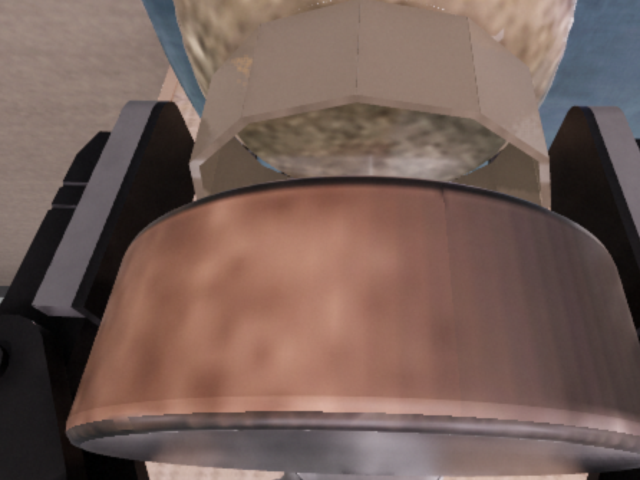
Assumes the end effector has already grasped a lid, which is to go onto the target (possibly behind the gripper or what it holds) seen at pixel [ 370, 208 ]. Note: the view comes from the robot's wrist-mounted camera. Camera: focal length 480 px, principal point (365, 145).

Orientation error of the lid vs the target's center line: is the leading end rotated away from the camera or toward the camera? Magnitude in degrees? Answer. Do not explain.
Away, 3 degrees

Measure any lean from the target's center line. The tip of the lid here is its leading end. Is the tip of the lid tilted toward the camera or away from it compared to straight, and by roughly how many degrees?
Away from the camera, 3°

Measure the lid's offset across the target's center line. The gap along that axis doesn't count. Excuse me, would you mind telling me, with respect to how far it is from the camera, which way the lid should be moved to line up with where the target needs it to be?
Farther from the camera

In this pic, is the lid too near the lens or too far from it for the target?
Too near
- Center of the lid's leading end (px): (368, 294)
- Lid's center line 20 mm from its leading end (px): (364, 459)
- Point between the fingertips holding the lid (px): (371, 129)
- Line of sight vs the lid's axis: 71 degrees
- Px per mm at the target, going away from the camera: 2.6
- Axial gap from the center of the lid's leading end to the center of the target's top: 15.2 mm
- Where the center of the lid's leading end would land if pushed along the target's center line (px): (370, 200)
